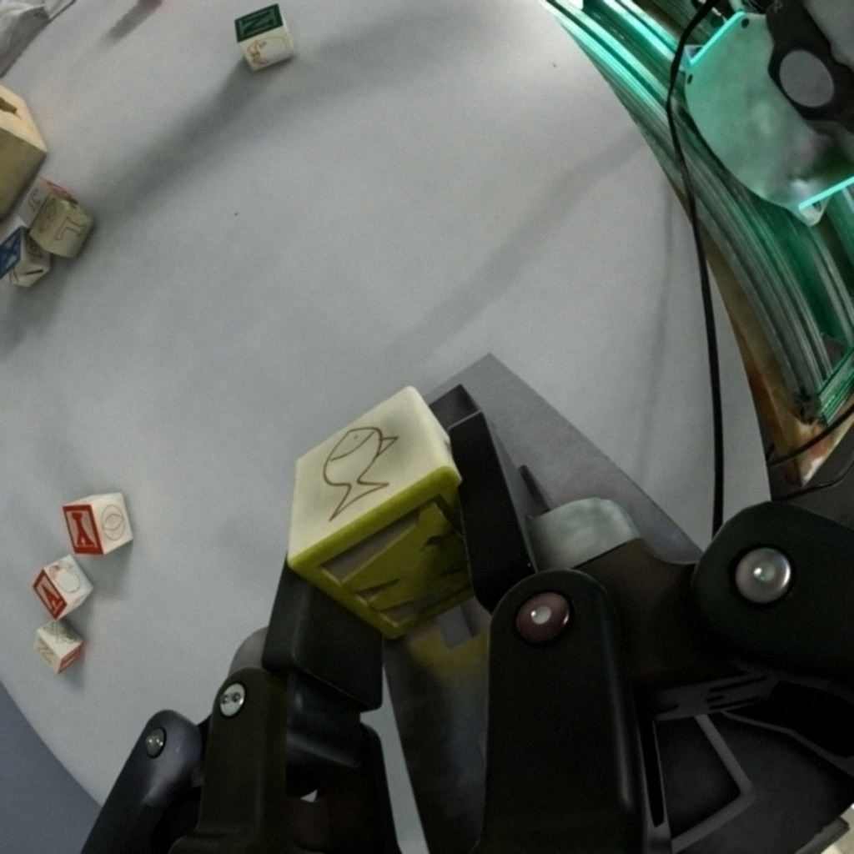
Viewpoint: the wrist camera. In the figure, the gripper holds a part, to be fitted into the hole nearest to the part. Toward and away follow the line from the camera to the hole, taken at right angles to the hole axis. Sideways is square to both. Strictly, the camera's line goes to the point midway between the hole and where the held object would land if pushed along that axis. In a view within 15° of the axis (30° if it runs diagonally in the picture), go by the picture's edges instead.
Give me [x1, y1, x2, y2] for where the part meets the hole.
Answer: [250, 330, 720, 800]
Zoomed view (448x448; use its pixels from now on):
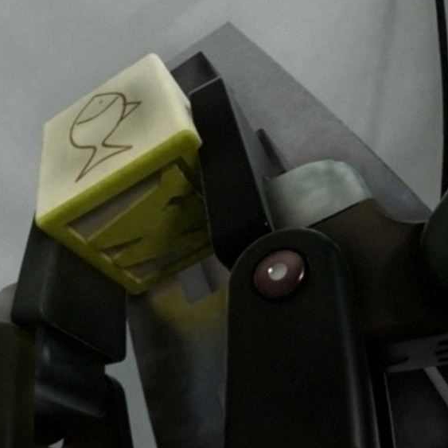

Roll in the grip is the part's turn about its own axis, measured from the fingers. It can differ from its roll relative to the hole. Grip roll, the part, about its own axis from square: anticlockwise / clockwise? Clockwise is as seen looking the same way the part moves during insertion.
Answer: anticlockwise

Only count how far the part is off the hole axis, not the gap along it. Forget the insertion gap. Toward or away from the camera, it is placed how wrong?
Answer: Too far away from the camera

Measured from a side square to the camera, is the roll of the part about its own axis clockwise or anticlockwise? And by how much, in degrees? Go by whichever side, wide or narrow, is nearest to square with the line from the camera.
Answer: clockwise, 18°

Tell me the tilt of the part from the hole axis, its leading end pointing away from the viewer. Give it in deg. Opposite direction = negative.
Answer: -1

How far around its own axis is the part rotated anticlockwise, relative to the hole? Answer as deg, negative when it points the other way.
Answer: -1
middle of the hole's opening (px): (230, 208)
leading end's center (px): (179, 213)
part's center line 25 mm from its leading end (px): (115, 141)
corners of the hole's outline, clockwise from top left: (153, 196), (262, 127), (332, 219), (187, 305)
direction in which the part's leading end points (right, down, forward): [0.50, 0.71, 0.50]
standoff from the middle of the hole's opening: 2.0 mm
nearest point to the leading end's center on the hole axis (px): (226, 203)
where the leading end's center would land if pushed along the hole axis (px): (183, 218)
